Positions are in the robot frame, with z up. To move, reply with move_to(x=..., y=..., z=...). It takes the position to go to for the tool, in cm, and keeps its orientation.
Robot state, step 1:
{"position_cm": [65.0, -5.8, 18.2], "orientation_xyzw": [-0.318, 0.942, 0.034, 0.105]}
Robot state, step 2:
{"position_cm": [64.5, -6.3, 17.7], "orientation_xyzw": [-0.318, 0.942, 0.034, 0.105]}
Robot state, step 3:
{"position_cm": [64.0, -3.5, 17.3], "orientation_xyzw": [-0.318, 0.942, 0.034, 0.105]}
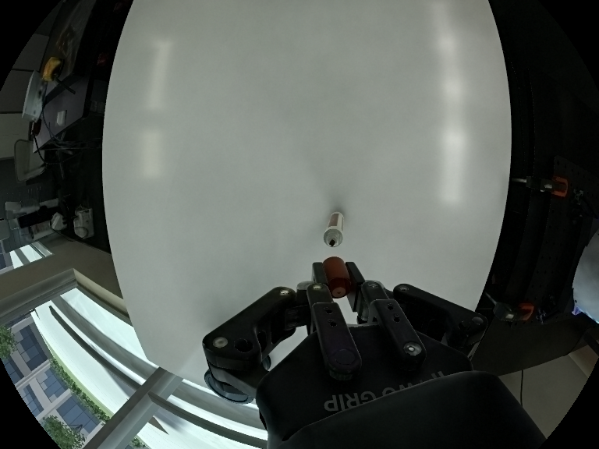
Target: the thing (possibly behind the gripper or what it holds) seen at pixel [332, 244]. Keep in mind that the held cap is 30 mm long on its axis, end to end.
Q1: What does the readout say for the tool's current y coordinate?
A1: -3.5 cm
